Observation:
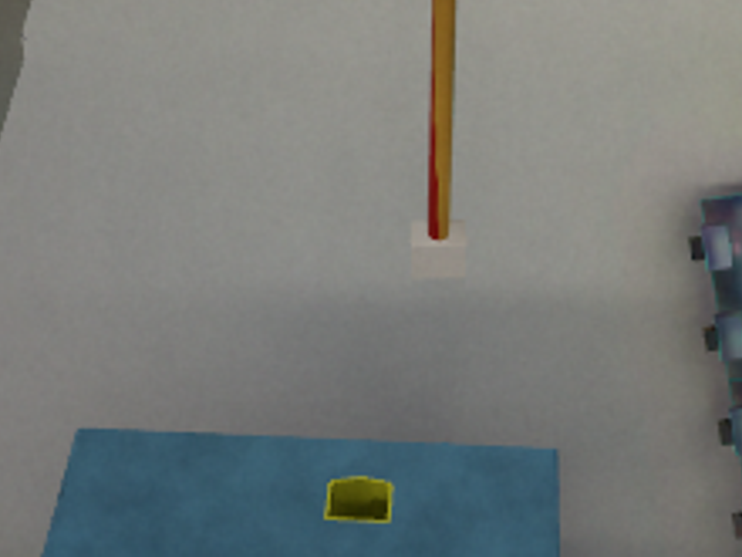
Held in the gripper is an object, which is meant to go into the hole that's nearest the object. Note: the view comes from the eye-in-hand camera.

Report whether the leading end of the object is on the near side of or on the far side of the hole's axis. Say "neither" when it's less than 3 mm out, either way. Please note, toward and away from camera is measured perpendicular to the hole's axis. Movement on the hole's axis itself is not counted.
neither
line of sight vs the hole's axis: 38.9°
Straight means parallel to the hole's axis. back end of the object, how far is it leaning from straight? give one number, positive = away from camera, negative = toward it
-13.3°
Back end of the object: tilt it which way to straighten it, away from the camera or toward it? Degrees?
Away from the camera, 13.3°
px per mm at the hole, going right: 9.1
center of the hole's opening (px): [359, 498]
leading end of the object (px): [437, 263]
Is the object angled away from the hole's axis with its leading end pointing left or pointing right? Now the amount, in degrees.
0.0°
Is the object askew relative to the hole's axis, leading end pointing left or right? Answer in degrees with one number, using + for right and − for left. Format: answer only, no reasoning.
0.0
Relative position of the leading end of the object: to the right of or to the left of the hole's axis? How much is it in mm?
right, 8.2 mm
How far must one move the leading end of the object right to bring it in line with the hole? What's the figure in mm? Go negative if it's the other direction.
-8.2
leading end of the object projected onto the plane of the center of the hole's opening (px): [433, 501]
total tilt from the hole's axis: 13.3°
